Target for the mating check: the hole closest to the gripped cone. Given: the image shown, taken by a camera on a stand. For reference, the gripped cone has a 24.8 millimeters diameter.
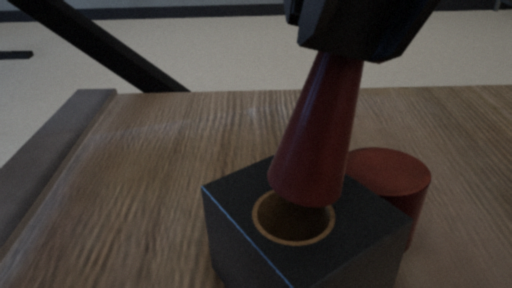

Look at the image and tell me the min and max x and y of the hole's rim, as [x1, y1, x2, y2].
[256, 189, 330, 241]
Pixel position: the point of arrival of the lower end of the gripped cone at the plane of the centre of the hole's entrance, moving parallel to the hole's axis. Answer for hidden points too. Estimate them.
[302, 214]
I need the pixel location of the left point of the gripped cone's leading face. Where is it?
[267, 174]
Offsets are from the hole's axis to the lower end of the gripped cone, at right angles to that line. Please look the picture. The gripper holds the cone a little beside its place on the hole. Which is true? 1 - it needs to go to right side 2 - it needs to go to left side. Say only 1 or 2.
2
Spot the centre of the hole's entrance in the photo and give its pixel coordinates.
[293, 213]
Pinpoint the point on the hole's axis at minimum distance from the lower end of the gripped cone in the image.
[294, 181]
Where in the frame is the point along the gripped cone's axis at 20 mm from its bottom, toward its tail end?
[319, 130]
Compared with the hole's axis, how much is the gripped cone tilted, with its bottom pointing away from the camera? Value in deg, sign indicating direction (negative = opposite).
-2.7
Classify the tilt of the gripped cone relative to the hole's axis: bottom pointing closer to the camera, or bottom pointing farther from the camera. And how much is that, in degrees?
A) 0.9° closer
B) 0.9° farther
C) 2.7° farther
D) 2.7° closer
D
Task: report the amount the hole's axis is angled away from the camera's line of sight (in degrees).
45.8
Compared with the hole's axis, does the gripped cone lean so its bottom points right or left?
Left
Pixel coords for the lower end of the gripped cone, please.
[303, 182]
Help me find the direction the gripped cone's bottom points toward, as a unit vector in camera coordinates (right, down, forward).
[-0.16, 0.83, 0.53]
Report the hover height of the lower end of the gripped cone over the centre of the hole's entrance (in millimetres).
14.4
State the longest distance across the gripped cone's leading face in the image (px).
76
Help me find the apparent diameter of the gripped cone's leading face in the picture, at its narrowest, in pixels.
44
